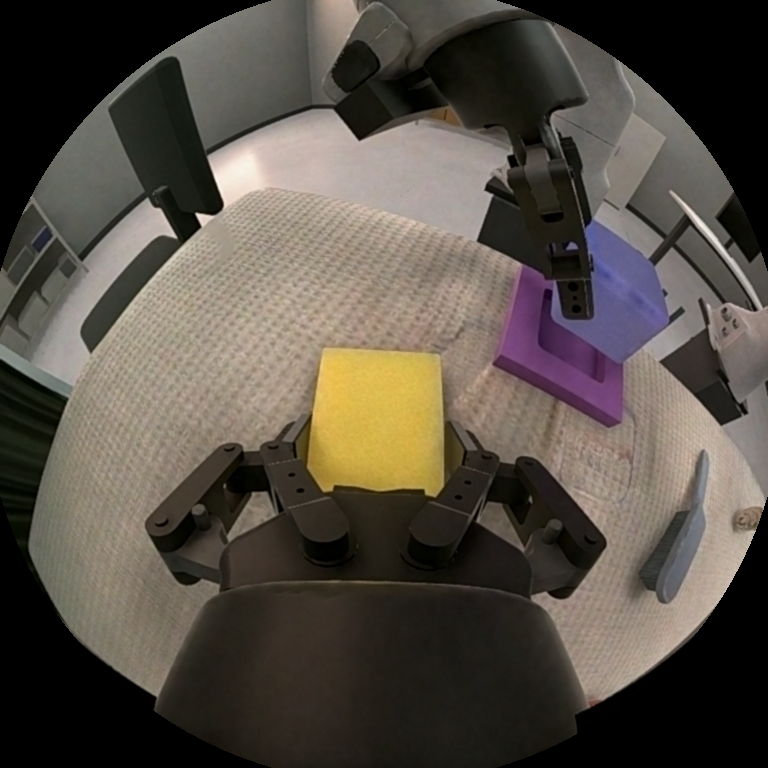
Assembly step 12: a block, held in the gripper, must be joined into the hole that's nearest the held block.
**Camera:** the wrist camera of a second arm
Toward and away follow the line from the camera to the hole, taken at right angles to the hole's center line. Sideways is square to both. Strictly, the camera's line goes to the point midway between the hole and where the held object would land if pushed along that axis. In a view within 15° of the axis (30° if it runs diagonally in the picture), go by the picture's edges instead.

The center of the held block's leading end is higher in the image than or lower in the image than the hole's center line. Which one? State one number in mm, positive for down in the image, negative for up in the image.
-4.4
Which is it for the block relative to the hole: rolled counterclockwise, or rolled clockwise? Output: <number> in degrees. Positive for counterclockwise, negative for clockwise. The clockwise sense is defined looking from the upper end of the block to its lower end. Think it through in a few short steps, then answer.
Across its lower end, its midline runs from [552, 288] to [619, 333]
Matched to the hole, that would run from [552, 289] to [619, 332]
So it's rolled about 2° clockwise
So: -2
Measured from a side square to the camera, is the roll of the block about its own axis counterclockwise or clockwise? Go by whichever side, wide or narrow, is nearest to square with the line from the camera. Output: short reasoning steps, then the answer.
Across its lower end, its midline runs from [552, 288] to [619, 333]
Square to the camera, that would run from [557, 279] to [616, 345]
So it's rolled about 26° counterclockwise
So: counterclockwise
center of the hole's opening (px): [575, 332]
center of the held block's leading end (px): [588, 311]
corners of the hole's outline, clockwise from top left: [544, 285], [604, 322], [604, 386], [535, 345]
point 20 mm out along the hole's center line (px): [588, 319]
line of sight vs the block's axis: 58°
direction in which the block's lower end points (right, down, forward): [-0.04, 0.39, 0.92]
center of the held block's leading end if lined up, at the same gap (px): [593, 314]
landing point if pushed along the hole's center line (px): [570, 329]
